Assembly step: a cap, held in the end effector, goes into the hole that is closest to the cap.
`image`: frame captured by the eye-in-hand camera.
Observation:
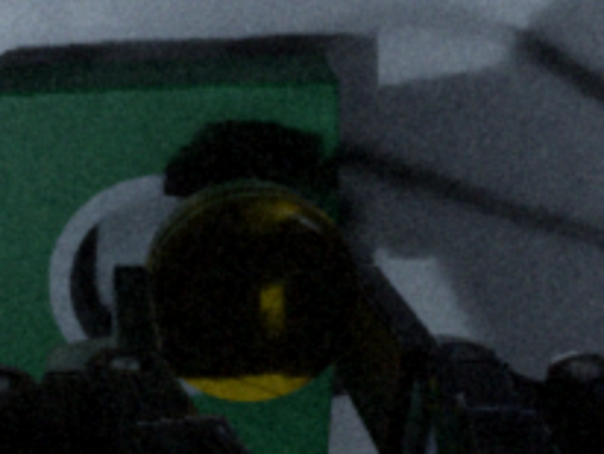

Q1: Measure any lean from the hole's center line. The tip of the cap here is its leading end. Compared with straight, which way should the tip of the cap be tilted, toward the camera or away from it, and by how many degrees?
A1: Toward the camera, 6°
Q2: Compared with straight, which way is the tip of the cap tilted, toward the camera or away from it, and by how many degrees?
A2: Away from the camera, 6°
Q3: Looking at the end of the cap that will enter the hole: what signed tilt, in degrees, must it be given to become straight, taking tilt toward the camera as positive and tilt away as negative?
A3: 6°
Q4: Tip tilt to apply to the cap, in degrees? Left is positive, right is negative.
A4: -7°
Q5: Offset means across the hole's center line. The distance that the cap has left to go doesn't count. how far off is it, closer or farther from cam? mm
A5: closer, 8 mm
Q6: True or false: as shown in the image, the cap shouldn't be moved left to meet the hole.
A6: False
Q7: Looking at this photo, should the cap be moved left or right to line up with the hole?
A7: It should be moved left.
